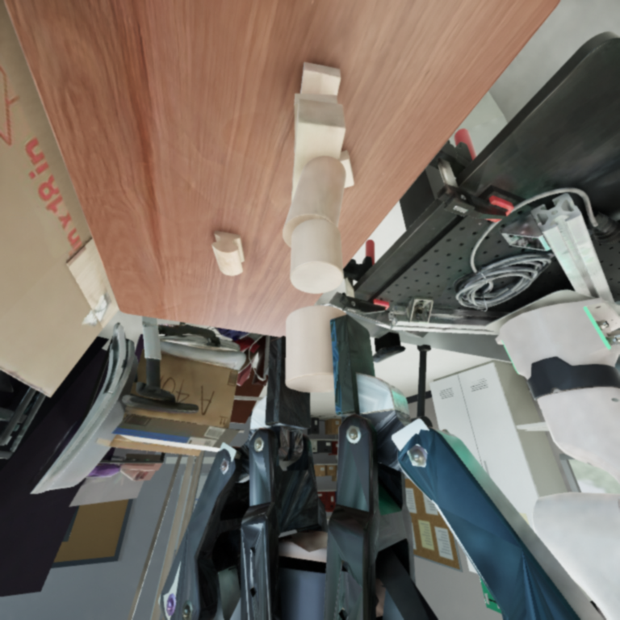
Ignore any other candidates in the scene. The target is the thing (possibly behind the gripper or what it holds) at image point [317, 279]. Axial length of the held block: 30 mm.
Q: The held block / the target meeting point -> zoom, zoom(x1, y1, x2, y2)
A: zoom(190, 140, 450, 400)
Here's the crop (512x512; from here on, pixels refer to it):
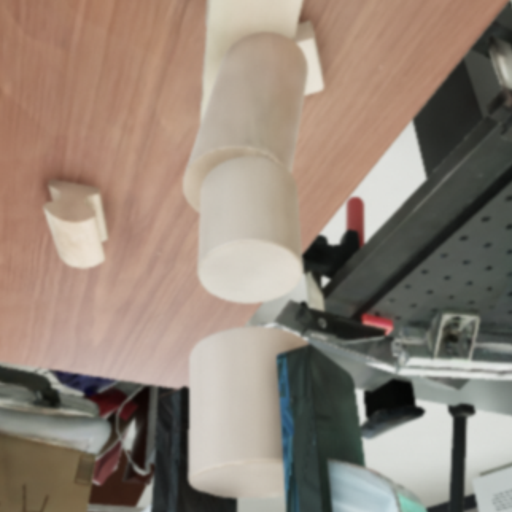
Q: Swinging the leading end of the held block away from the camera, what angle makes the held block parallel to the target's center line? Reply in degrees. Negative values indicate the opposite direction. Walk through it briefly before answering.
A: If it were straight, the held block would be seen about 63° from end-on
It's seen about 63° from end-on
Its back end leans 63 - 63 = 0°
Answer: 0
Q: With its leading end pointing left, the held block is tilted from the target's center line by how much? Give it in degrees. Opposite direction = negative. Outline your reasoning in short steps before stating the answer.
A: Leading end at (251, 356)
20 mm back along its center line: (255, 438)
If it were straight, that would be at (252, 438)
The difference has a component of 2.1 px right
At about 4.63 px/mm, that's 2.1 / 4.63 = 0.5 mm
Its back end leans asin(0.5 / 20) = 1° that way, so its leading end points left
Answer: 1
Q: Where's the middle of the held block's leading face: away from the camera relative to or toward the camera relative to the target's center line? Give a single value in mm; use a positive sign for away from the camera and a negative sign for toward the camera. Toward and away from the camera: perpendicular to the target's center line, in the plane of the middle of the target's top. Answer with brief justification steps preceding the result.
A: Leading end at (251, 356), target at (250, 275)
Gap along the axis ≈ 28.0 mm
Pushed straight on, it lands at (249, 259)
Its miss has a component of 15.8 px toward the camera
Scale that way ≈ 2.26 px/mm
Offset = 15.8 / 2.26 = 7.0 mm
Answer: -7.0
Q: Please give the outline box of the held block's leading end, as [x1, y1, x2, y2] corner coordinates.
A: [189, 324, 312, 382]
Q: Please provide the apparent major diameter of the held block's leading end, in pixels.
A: 123
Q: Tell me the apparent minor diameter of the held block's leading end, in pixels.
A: 57
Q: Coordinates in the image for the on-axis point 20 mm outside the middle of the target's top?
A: (252, 340)
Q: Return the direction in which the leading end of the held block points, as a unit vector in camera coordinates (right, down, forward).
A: [-0.03, -0.87, 0.49]
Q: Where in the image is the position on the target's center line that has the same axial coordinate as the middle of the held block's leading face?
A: (252, 369)
